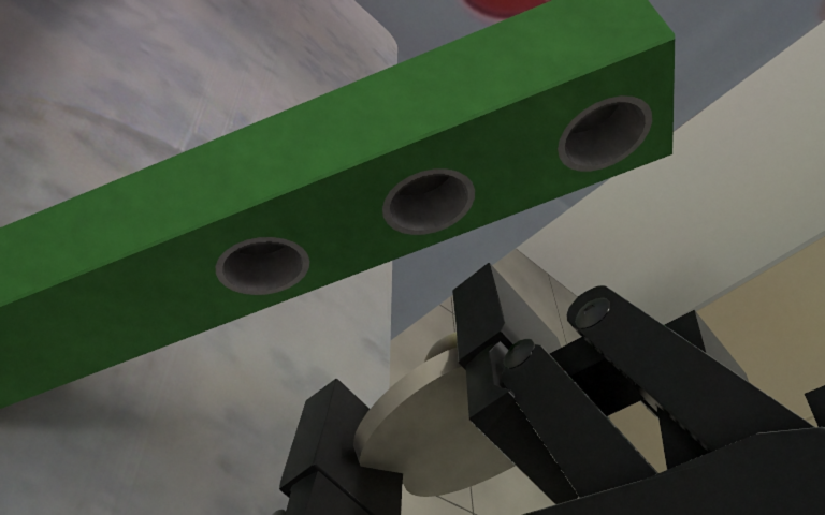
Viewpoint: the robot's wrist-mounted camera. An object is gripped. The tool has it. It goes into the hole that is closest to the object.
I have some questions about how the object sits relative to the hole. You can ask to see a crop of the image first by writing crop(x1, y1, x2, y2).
crop(240, 80, 590, 430)
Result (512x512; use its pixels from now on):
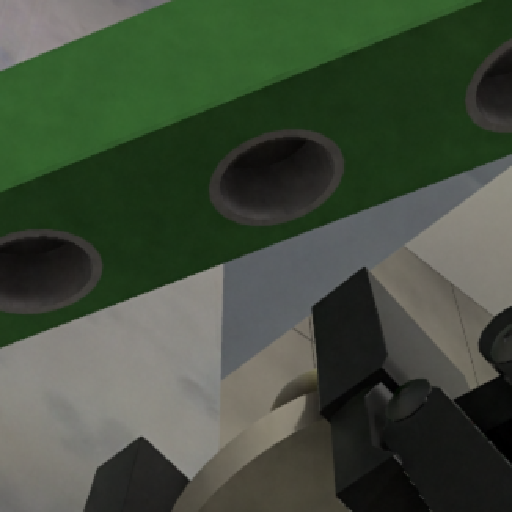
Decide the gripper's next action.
Swing the object's tail end 8.2° left, pivoting on its leading end. Shift the object 3.8 mm right and 7.6 mm toward the camera. Then slide it straight in.
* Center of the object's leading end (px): (309, 384)
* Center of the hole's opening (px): (277, 180)
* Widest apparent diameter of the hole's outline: 119 px
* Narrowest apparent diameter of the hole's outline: 77 px
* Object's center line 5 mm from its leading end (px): (326, 419)
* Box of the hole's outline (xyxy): [219, 137, 334, 219]
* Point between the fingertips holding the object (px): (273, 438)
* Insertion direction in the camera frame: [-0.22, -0.77, 0.60]
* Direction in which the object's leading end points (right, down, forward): [-0.36, -0.72, 0.59]
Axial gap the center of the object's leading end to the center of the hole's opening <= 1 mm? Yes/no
No
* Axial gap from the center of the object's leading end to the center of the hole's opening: 25.3 mm
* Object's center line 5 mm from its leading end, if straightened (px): (320, 421)
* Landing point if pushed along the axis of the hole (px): (260, 224)
